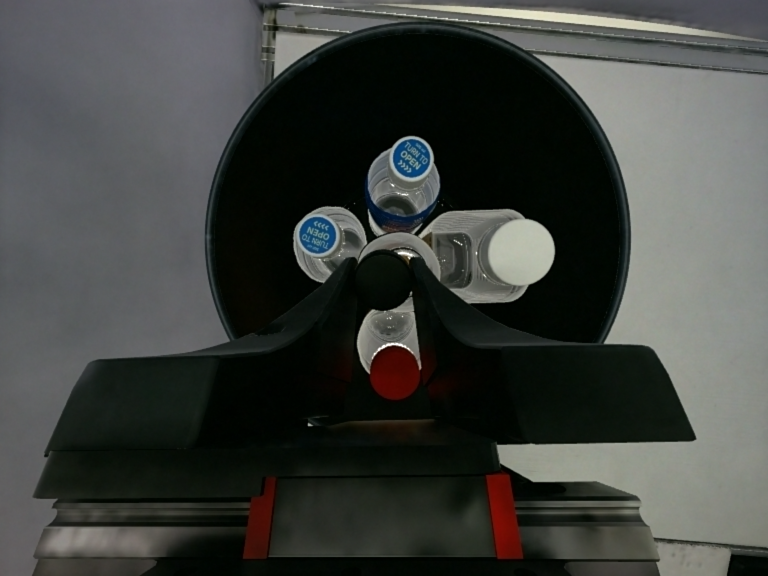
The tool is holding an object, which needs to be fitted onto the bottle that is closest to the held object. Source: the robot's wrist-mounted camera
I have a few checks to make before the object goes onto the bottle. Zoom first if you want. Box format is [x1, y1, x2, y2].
[330, 230, 460, 360]
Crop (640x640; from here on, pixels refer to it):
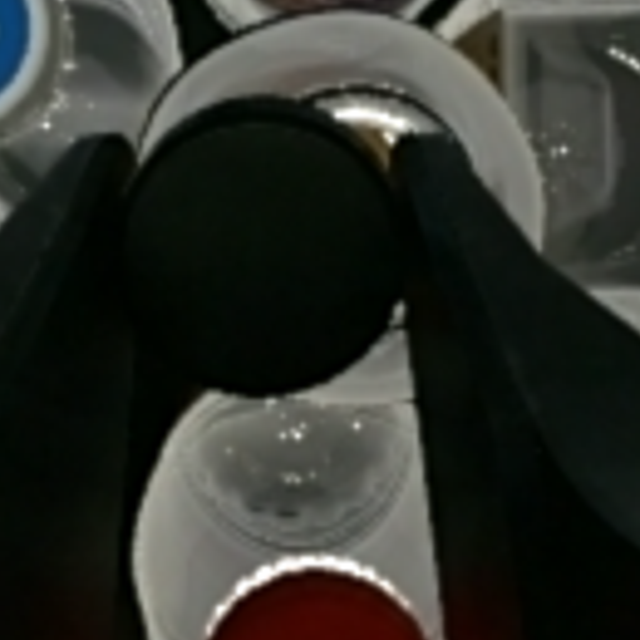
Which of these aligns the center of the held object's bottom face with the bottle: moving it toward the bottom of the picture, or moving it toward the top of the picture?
Up
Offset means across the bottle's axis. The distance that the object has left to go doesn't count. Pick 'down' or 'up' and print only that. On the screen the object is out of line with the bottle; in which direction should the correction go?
up
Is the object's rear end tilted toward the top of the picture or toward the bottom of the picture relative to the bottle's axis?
Down
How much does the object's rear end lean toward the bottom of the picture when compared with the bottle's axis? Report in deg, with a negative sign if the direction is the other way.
11
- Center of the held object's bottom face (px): [262, 235]
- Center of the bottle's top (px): [361, 214]
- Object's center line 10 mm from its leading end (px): [259, 258]
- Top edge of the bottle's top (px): [361, 103]
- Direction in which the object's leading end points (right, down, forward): [0.02, -0.26, 0.96]
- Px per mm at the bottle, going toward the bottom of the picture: 8.8
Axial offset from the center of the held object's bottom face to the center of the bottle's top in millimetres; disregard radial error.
Unclear from nearly end-on: roughly 2 to 18 mm. A look from the side would settle it.
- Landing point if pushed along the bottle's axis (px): [262, 232]
